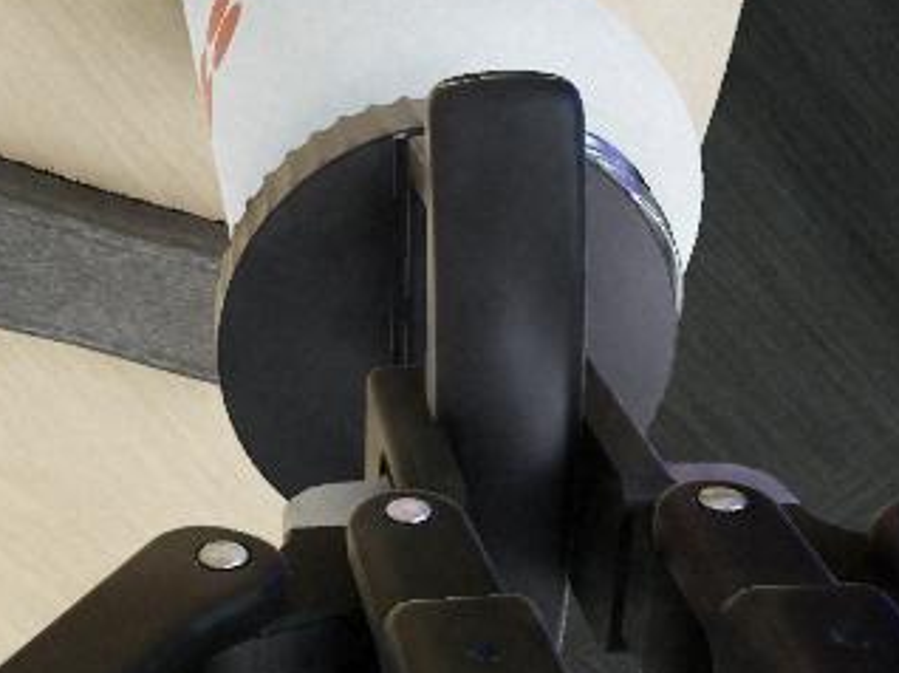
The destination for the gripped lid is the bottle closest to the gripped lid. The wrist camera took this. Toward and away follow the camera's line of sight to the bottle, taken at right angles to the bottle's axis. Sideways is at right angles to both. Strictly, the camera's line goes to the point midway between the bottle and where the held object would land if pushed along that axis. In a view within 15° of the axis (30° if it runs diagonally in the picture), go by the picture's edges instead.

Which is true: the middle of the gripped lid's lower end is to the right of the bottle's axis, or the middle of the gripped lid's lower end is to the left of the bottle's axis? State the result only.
left

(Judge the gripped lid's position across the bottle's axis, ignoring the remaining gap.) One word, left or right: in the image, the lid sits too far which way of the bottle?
left

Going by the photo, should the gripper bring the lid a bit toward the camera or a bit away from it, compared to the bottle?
A bit away from the camera, 16 mm.

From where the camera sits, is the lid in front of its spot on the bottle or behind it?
in front

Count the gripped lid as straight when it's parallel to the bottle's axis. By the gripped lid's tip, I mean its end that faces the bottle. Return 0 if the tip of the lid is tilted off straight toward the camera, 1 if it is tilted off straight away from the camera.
1
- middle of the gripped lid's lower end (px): (426, 304)
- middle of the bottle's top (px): (520, 322)
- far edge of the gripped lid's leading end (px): (509, 468)
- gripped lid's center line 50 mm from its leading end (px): (483, 440)
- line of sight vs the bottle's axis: 35°
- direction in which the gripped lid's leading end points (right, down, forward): [-0.01, -0.42, 0.91]
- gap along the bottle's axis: 7 mm
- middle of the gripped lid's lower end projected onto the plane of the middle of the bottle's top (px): (417, 284)
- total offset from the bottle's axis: 20 mm
